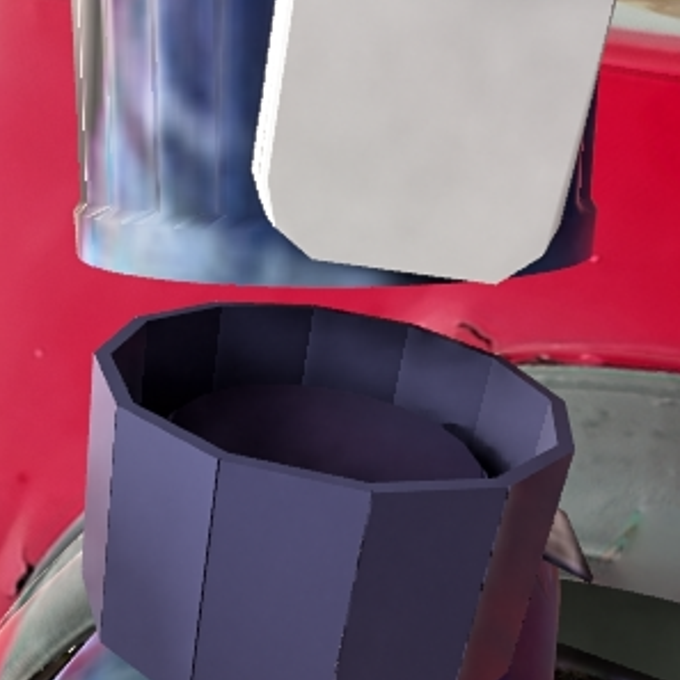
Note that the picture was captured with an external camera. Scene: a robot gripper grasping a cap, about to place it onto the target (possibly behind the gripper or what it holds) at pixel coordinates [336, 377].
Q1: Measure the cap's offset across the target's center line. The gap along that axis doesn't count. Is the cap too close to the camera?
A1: No.

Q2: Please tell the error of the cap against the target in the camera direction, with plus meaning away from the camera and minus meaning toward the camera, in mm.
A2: +12.6 mm

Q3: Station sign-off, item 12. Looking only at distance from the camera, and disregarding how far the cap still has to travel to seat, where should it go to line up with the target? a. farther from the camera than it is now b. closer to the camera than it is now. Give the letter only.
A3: b

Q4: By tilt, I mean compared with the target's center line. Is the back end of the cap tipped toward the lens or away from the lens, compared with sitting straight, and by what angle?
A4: Away from the lens, 6°

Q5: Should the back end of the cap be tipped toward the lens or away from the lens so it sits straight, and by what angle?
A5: Toward the lens, 6°

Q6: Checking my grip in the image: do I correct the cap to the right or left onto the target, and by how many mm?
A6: Right, 2.5 mm

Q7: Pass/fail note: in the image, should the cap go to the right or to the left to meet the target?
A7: To the right

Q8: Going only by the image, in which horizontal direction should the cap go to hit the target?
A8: Rightward

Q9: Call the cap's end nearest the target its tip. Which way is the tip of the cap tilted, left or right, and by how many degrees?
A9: Right, 9 degrees
